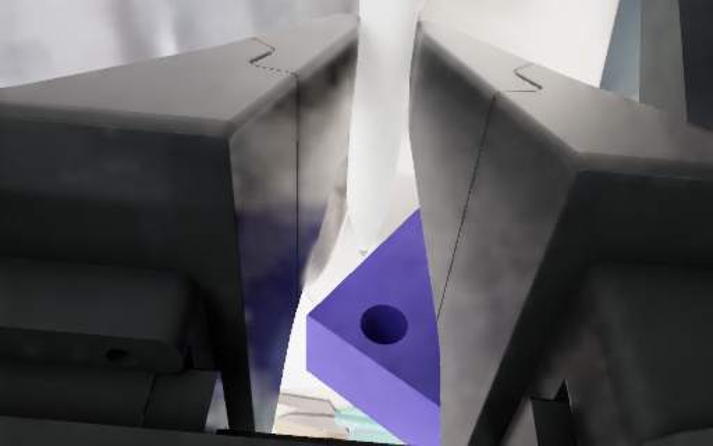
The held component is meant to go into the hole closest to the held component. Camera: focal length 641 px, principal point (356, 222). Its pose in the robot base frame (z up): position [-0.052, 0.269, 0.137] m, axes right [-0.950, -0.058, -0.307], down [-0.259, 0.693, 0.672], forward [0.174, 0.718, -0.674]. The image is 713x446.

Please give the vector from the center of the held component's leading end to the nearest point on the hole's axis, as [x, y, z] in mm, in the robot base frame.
[-9.0, 0.0, 7.7]

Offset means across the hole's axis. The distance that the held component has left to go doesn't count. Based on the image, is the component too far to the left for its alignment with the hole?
Yes

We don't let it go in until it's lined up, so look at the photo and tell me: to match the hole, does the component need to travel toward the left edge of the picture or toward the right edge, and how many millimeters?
Toward the right edge, 7.3 mm

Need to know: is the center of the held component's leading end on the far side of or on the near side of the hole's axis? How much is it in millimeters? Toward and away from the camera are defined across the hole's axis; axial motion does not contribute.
Far side, 9.3 mm

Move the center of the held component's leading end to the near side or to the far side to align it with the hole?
Near side

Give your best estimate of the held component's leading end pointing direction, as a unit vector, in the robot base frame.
[0.00, 1.00, 0.00]

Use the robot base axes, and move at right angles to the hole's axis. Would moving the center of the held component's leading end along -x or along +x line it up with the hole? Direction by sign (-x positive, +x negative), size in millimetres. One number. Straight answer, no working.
9.0

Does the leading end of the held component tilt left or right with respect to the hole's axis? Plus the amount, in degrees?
0°

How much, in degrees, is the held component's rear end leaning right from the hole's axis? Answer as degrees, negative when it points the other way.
0

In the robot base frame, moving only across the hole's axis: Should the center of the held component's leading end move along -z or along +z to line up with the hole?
+z
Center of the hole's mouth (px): (384, 324)
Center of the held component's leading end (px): (362, 255)
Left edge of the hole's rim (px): (360, 321)
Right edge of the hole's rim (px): (408, 327)
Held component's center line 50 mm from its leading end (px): (381, 81)
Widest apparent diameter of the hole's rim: 48 px
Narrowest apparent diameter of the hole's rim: 39 px
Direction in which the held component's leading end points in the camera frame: [-0.06, 0.69, 0.72]
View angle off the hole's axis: 35°
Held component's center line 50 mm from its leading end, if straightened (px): (380, 81)
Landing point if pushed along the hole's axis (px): (359, 291)
